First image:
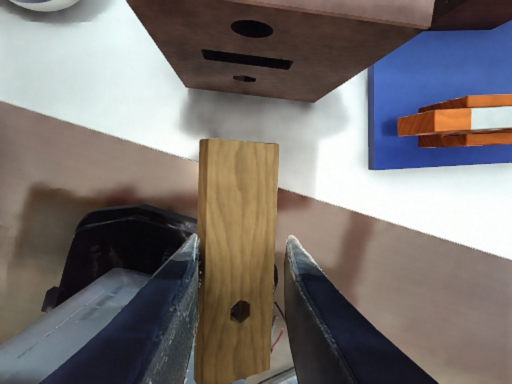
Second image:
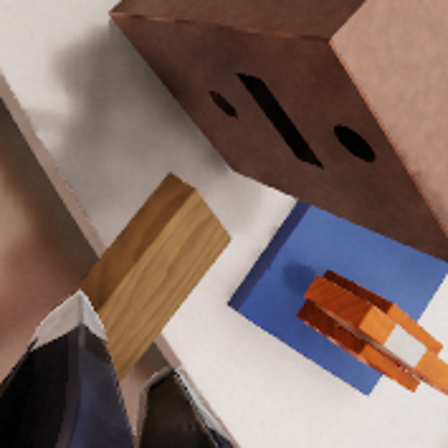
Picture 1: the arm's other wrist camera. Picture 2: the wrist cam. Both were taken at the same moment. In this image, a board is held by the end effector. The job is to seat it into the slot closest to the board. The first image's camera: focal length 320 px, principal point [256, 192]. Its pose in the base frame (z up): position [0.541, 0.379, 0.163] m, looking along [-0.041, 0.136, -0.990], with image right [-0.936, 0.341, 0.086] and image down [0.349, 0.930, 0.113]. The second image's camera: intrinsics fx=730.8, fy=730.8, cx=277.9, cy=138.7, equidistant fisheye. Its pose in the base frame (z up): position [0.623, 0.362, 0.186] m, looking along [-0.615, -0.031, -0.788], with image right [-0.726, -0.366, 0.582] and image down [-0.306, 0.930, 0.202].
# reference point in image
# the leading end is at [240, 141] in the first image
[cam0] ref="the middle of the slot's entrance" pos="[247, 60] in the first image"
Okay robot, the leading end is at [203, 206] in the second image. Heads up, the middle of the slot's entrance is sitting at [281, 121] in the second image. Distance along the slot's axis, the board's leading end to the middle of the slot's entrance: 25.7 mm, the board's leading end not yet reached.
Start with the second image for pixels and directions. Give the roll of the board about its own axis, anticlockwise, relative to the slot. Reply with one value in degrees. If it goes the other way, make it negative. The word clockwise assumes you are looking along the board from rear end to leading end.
-26.2
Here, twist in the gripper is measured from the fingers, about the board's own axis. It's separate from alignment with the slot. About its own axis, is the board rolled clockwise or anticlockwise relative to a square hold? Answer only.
Clockwise
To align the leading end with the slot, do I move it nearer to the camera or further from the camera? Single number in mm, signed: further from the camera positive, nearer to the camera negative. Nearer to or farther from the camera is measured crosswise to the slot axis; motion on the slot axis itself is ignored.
-0.5
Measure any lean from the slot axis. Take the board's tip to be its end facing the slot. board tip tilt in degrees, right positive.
-4.2
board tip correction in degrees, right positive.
4.2
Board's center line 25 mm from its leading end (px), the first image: [238, 217]
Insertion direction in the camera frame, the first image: [0.10, -0.99, -0.10]
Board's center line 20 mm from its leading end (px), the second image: [145, 280]
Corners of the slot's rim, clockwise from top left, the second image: [234, 72], [261, 78], [325, 169], [298, 159]
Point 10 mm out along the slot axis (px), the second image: [251, 153]
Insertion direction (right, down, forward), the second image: [0.65, -0.70, 0.30]
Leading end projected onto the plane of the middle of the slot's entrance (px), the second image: [281, 122]
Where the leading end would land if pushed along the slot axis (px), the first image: [248, 60]
